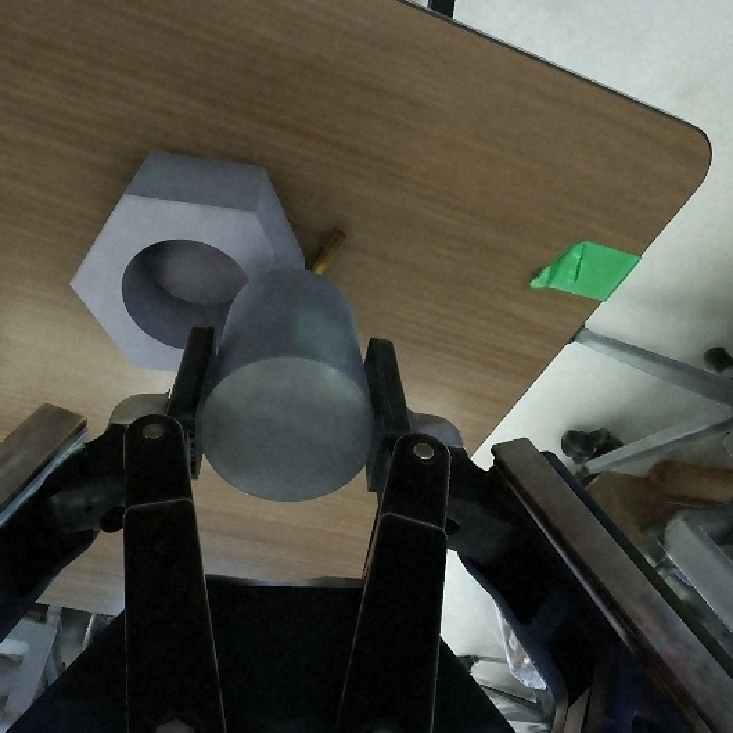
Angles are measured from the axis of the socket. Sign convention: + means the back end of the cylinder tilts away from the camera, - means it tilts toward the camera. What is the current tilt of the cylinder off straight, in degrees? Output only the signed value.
-11.2
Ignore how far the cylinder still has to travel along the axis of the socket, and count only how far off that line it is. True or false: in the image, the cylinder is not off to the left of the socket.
True
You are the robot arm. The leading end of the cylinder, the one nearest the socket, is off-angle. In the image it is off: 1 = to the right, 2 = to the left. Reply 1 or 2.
1
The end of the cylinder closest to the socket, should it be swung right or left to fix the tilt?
It should be swung left.
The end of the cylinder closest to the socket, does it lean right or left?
It leans right.
